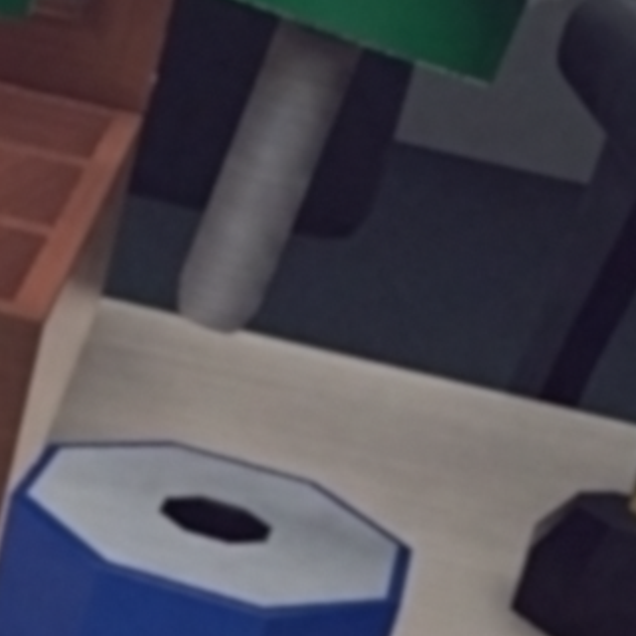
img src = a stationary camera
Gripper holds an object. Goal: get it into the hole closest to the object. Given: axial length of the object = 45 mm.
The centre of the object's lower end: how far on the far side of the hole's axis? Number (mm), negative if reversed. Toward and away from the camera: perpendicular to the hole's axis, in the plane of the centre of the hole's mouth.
4.2

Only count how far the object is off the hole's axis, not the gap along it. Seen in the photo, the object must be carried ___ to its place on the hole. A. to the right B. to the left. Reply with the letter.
A

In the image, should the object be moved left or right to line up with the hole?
Right

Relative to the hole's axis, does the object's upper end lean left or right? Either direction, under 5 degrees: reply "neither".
right

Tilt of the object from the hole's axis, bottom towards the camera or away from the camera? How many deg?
6.1 degrees towards

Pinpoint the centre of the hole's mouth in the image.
[215, 519]

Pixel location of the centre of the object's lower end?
[207, 323]

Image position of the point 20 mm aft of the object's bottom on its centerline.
[290, 112]

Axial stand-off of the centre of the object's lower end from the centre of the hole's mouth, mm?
16.6 mm

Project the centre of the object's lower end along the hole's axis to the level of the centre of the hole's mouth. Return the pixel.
[163, 489]

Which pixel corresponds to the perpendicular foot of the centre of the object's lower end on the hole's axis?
[261, 350]

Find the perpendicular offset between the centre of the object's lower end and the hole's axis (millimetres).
6.8
